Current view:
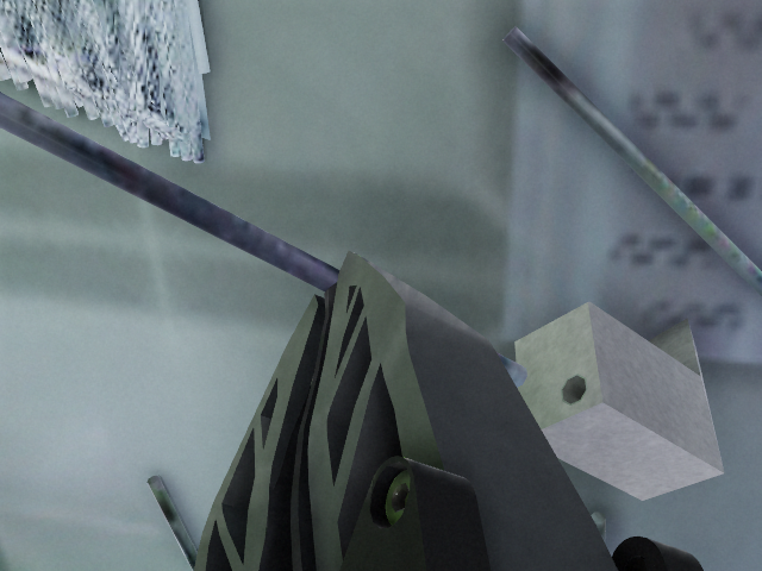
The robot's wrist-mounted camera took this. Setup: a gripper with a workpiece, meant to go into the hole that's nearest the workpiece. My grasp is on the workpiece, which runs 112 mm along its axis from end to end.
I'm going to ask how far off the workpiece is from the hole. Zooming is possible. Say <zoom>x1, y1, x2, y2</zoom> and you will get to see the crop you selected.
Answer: <zoom>490, 330, 610, 450</zoom>
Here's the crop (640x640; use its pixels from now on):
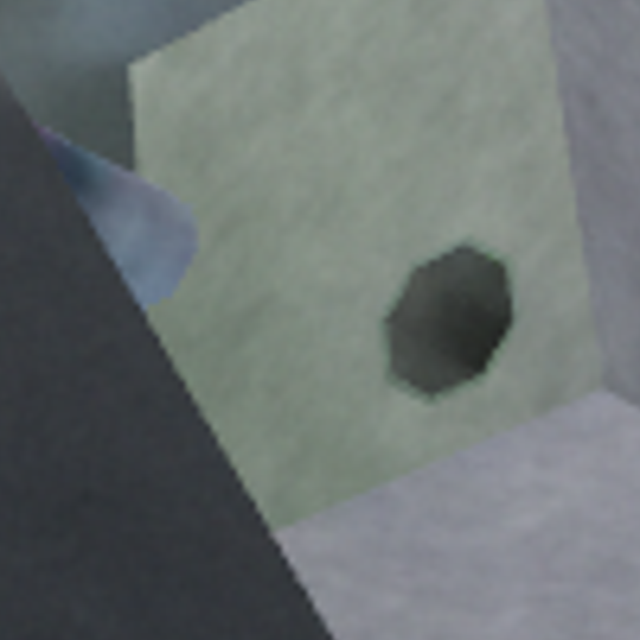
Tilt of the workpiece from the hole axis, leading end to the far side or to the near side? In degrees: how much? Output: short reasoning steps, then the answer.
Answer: If it were straight, the workpiece would be seen about 49° from end-on
It's seen about 53° from end-on
Its rear end leans 53 - 49 = 4° to the far side, so its leading end points to the near side
Answer: 4° to the near side
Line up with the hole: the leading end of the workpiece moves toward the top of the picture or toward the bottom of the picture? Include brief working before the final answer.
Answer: Leading end at (152, 252), hole at (448, 320)
Gap along the axis ≈ 16.6 mm
Pushed straight in, it lands at (443, 414)
Its miss has a component of 84.9 px toward the bottom of the picture
Scale that way ≈ 25.7 px/mm
Offset = 84.9 / 25.7 = 3.3 mm
Answer: Up
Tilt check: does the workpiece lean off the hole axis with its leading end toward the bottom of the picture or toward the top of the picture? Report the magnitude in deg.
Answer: 2° up
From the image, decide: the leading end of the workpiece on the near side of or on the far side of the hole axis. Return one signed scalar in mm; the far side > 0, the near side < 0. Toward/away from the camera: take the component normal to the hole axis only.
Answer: -2.3
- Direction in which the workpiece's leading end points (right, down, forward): [0.80, 0.42, 0.43]
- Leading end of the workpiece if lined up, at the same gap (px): (161, 154)
